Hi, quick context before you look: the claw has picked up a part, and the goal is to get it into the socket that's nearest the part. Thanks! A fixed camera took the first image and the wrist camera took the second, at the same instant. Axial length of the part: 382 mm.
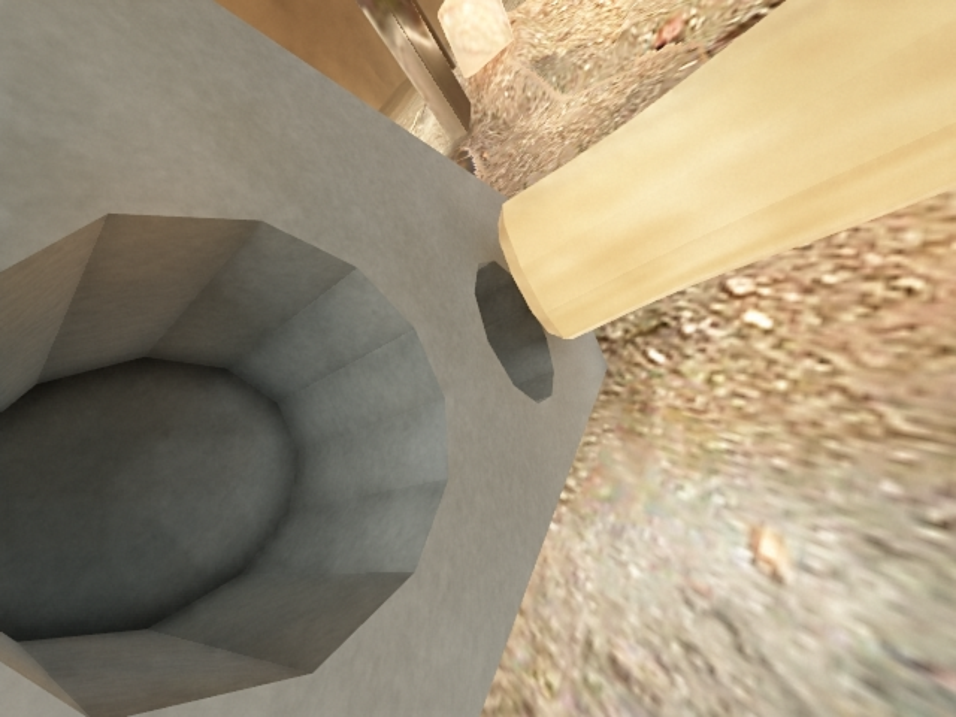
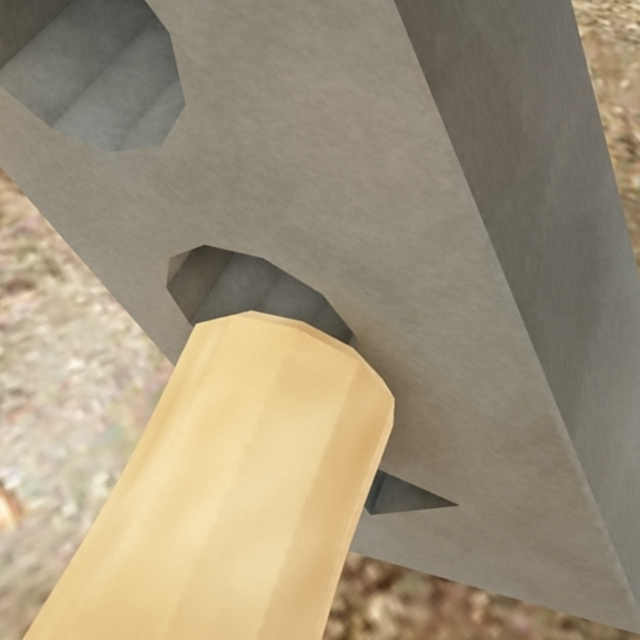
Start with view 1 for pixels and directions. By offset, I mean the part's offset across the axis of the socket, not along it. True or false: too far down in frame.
False
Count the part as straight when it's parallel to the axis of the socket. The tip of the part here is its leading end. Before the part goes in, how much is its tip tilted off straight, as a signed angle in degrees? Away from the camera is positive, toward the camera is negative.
-4.1°
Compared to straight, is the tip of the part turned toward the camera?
Yes
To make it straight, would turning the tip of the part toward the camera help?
No
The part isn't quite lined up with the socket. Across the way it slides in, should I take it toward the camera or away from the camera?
toward
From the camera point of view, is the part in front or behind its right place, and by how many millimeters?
Behind, 3.0 mm
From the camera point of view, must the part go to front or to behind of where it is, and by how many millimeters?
To front, 3.0 mm
